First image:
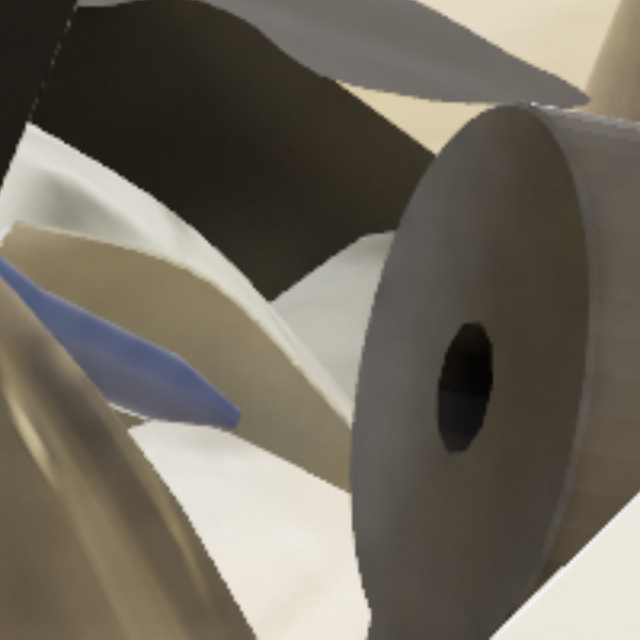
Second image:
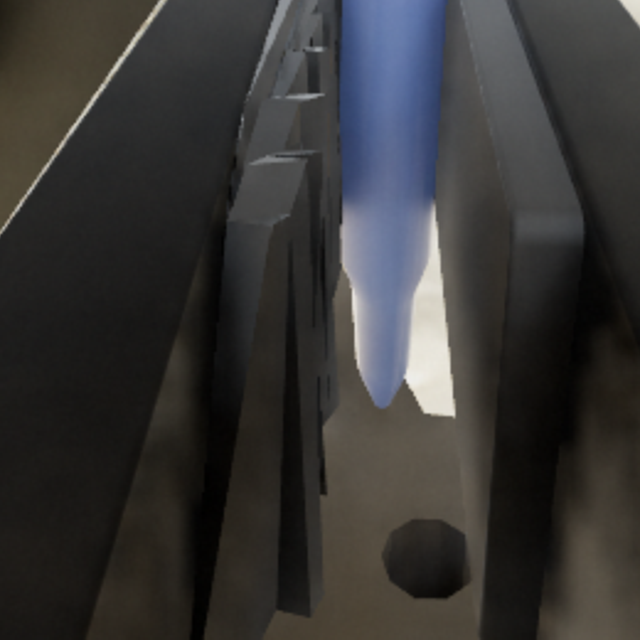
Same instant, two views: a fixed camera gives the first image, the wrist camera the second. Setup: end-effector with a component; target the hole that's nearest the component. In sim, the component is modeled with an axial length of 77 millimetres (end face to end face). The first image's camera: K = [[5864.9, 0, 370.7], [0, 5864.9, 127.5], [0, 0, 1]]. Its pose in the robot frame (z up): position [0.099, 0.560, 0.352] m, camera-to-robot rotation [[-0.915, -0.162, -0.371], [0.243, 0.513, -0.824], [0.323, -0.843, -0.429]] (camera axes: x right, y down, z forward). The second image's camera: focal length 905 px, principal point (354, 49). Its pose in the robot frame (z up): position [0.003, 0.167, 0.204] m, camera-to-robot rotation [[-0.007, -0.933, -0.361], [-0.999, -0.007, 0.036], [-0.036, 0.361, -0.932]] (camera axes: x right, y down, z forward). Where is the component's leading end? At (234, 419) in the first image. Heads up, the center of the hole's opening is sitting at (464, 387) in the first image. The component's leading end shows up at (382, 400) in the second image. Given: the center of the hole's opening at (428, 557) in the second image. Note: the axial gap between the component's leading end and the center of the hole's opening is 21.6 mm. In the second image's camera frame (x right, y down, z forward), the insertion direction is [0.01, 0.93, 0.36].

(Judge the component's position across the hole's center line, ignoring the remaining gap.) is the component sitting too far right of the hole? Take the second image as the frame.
no
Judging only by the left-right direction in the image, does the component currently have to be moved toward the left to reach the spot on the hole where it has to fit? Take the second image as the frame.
No
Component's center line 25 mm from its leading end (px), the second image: (385, 260)
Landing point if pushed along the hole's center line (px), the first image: (470, 455)
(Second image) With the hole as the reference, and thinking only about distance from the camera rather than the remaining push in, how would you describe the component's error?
Further from the camera than the target
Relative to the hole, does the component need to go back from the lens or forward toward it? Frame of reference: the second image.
Forward toward the lens, 2.9 mm.
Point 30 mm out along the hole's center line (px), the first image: (136, 335)
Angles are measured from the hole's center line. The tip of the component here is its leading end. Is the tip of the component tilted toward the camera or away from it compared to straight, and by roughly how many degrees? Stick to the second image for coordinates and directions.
Away from the camera, 15°
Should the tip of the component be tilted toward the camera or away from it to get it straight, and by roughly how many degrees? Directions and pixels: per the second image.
Toward the camera, 15°
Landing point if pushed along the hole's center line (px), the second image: (381, 534)
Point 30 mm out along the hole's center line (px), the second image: (434, 362)
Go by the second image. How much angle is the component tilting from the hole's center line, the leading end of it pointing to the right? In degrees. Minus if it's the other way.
-1
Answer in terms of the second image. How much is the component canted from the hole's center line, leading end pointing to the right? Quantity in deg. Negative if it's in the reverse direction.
-1
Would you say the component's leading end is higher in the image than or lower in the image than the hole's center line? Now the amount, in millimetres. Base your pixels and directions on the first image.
Lower, 5.6 mm
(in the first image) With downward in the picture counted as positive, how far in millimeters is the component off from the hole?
+5.6 mm
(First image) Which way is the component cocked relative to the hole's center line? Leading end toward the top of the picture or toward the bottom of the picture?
Down
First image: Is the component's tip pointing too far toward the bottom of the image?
Yes
